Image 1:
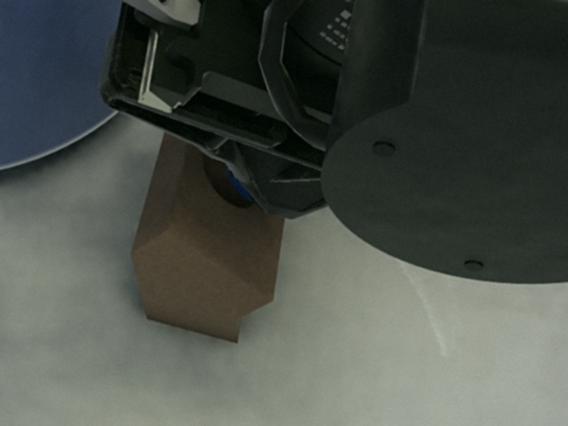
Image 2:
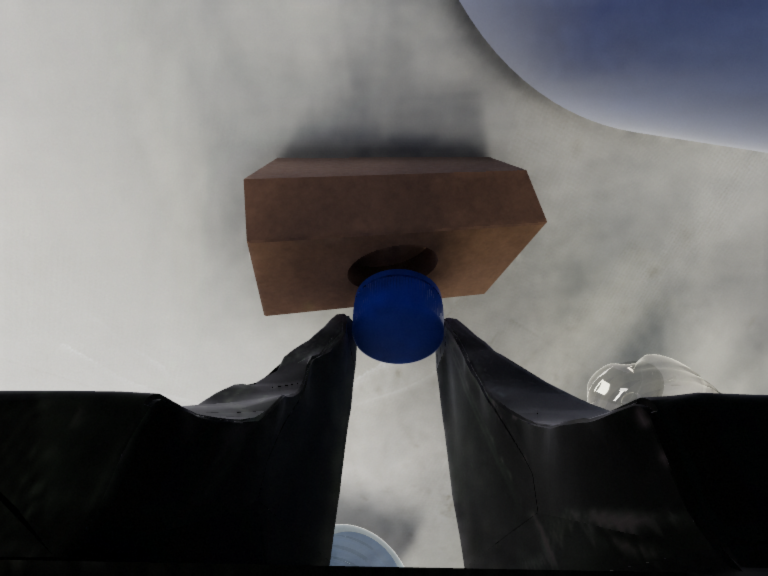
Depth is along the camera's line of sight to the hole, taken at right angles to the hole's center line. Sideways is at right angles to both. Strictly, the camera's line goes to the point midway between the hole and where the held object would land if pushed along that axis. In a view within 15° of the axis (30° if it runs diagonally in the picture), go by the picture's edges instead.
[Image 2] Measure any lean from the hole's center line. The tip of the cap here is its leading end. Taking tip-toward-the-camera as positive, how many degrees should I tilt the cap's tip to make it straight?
24 degrees
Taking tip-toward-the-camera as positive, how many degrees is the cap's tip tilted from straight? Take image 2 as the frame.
-24 degrees
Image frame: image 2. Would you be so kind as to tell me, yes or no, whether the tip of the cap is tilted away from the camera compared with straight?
Yes
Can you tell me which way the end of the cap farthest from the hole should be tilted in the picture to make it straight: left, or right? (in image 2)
Right
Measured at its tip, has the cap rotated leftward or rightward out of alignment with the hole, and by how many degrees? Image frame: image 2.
Rightward, 8°
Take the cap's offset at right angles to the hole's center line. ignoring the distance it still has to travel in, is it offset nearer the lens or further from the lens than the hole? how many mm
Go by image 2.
further from the lens, 7.1 mm
